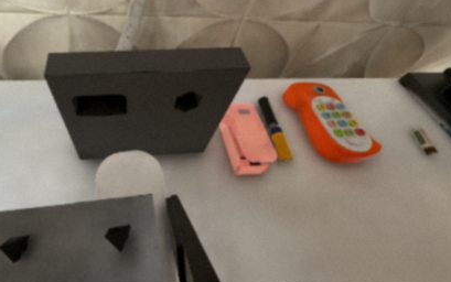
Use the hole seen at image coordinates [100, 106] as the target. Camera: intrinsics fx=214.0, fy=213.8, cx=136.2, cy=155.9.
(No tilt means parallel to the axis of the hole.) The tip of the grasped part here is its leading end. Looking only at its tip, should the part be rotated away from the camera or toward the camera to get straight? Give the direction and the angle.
Away from the camera, 15°
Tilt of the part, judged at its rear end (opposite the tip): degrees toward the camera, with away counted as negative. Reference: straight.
-15°
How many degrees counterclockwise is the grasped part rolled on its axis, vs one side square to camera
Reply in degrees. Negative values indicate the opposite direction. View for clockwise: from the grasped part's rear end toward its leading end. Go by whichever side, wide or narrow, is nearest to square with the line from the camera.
8
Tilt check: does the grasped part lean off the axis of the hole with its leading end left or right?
Left
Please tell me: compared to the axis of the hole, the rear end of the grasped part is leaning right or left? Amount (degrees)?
3° right
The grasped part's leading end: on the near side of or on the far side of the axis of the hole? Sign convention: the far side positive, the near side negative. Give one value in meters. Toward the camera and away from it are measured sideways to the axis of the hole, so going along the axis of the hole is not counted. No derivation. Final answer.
-0.020
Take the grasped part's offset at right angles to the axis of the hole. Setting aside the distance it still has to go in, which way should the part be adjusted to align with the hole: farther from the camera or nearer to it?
Farther
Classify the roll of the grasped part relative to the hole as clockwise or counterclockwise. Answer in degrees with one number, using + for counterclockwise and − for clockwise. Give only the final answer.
10
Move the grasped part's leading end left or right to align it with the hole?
Left
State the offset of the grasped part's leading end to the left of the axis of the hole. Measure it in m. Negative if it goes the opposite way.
-0.019
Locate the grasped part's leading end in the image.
(127, 154)
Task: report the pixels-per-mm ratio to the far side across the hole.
0.8
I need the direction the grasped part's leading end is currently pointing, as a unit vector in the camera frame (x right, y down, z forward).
[-0.11, -0.96, 0.25]
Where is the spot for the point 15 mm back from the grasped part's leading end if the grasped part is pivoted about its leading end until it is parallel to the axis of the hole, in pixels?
(129, 174)
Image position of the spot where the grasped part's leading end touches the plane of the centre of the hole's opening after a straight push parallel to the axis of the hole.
(123, 88)
